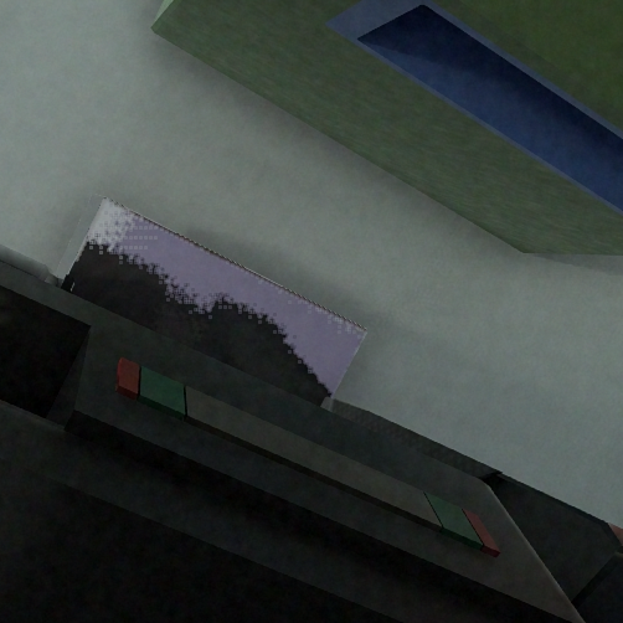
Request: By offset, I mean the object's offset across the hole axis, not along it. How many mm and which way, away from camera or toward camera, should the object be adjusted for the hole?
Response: 25 mm toward the camera.

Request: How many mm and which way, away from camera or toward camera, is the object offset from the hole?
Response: 25 mm away from the camera.

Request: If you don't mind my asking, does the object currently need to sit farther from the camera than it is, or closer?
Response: closer

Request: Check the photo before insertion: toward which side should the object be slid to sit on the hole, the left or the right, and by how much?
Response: The right, 37 mm

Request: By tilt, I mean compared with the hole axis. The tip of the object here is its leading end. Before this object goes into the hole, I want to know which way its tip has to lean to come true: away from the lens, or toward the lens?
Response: Away from the lens
